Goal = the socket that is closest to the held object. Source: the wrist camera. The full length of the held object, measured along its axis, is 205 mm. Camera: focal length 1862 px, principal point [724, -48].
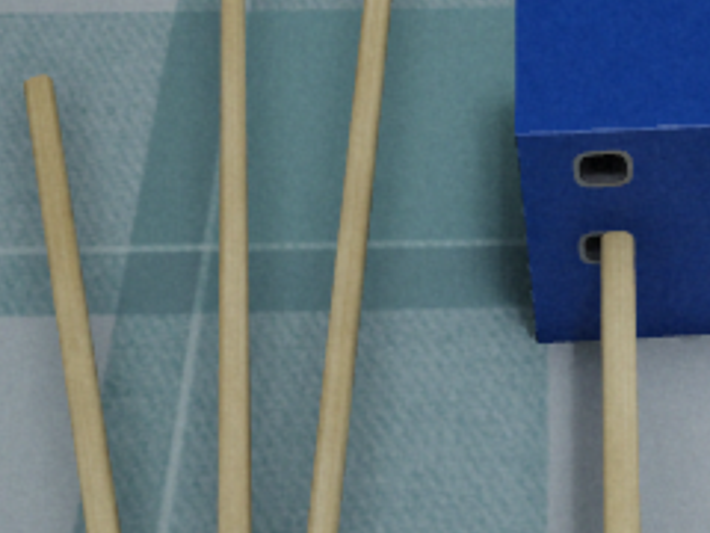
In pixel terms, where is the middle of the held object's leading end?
[617, 241]

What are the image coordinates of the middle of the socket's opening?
[607, 247]

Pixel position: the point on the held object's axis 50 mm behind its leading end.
[622, 519]

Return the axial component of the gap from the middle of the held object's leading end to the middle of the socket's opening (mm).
2.4 mm

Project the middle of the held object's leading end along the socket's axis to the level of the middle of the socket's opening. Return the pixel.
[616, 228]

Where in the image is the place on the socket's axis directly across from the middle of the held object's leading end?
[607, 260]

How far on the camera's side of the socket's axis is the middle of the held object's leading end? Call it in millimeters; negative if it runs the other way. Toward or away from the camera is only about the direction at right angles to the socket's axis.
5.1

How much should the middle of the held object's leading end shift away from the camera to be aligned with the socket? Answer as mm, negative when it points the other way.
5.1

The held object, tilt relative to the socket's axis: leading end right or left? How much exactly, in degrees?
Right, 1°

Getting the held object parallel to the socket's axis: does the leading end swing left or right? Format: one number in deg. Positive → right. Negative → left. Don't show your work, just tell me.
-1

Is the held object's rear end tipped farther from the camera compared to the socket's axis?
No

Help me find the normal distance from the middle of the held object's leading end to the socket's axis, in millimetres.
5.4 mm
